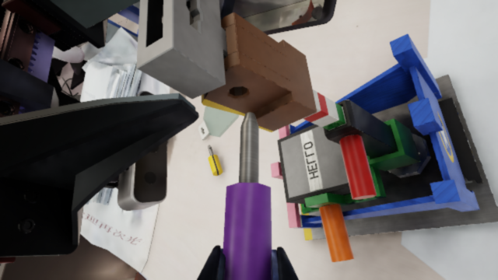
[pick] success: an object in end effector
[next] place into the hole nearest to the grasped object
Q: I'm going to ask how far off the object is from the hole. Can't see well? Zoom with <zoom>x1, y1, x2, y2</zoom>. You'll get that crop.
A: <zoom>160, 50, 300, 190</zoom>
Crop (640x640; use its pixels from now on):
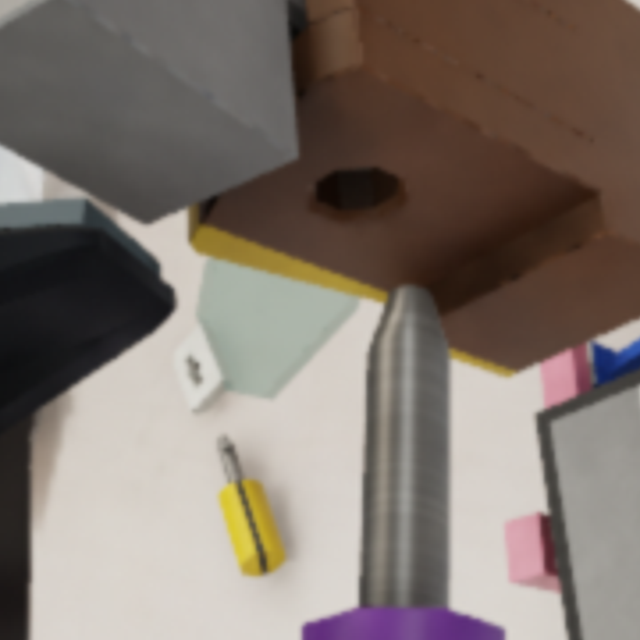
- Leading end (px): [410, 294]
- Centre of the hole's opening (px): [356, 195]
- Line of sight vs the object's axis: 59.2°
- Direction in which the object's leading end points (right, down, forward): [0.02, -0.90, 0.44]
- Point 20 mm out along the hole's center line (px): [376, 400]
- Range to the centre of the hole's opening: 12.2 cm
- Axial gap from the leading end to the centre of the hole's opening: 11 mm
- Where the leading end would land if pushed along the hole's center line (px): [397, 181]
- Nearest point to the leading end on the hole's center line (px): [367, 306]
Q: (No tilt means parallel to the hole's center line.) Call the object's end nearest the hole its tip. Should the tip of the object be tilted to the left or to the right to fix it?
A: The tip should be tilted to the left.
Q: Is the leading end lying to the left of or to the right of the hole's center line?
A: Right
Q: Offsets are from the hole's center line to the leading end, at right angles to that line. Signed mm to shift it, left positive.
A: 4 mm
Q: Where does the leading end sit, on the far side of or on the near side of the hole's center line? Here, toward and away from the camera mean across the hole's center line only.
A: Near side
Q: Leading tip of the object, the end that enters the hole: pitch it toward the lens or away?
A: Toward the lens
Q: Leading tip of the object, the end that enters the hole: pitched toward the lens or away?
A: Away
